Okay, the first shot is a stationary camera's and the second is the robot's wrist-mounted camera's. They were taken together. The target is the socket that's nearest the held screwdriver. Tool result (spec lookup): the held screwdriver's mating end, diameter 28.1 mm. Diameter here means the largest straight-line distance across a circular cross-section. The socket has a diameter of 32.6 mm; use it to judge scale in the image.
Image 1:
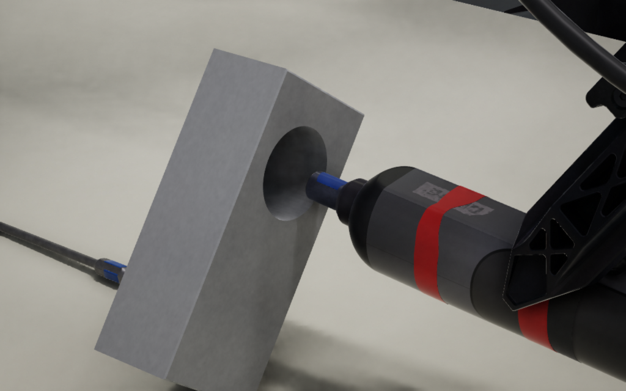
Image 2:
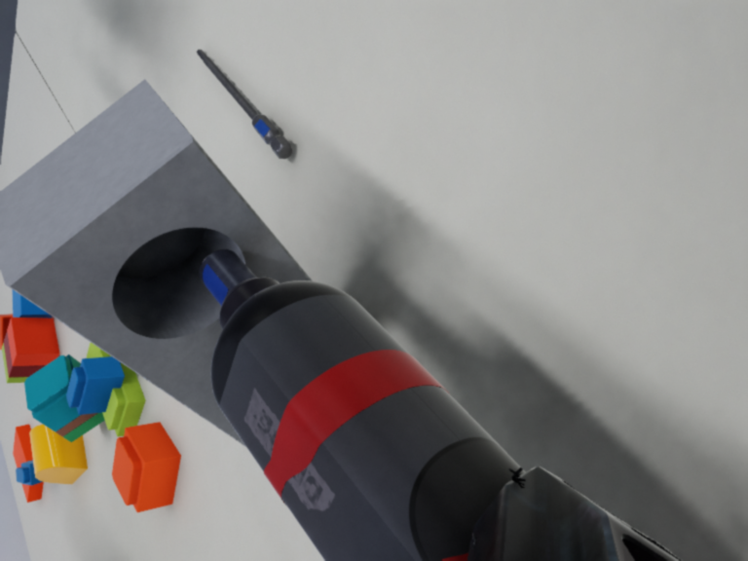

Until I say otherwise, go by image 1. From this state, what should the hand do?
Tilt the held screwdriver's rear end 4.3 degrees up in the image and 3.0 degrees closer to the camera, pivoting on its leading end. Shift the held screwdriver 2 mm up in the image and 9 mm closer to the camera. Then guide it straight in.
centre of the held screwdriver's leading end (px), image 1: (314, 184)
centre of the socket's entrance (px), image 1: (295, 173)
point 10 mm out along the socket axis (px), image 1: (318, 181)
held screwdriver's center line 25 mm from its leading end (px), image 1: (372, 209)
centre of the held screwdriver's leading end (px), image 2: (218, 266)
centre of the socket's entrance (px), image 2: (182, 285)
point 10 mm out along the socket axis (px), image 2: (197, 310)
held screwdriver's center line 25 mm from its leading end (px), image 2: (270, 329)
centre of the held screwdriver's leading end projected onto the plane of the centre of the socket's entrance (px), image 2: (215, 261)
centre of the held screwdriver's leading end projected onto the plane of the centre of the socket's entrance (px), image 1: (310, 183)
